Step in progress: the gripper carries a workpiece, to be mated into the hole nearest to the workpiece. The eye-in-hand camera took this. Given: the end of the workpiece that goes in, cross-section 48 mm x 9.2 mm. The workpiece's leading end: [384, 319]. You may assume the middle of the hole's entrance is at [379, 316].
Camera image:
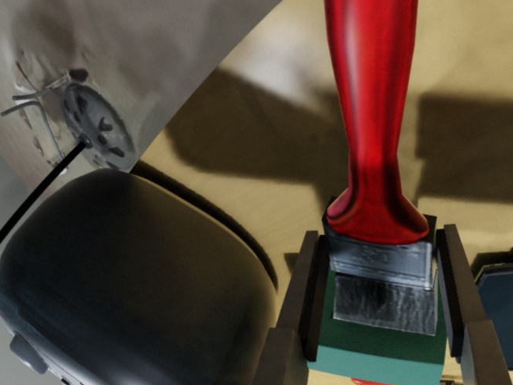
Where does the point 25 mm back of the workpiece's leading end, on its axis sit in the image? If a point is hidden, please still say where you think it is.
[382, 293]
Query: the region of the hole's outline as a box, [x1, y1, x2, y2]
[329, 299, 429, 333]
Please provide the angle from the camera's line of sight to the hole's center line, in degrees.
28
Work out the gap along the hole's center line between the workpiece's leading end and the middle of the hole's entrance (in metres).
0.0181
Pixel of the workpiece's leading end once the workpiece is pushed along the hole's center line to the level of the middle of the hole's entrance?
[386, 335]
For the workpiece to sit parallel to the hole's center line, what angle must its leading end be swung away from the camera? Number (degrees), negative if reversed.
0
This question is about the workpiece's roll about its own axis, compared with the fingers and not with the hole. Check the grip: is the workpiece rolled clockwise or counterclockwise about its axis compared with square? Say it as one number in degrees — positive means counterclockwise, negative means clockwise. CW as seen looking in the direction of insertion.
-13
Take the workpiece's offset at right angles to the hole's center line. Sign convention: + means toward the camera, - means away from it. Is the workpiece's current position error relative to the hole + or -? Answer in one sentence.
The error is +.
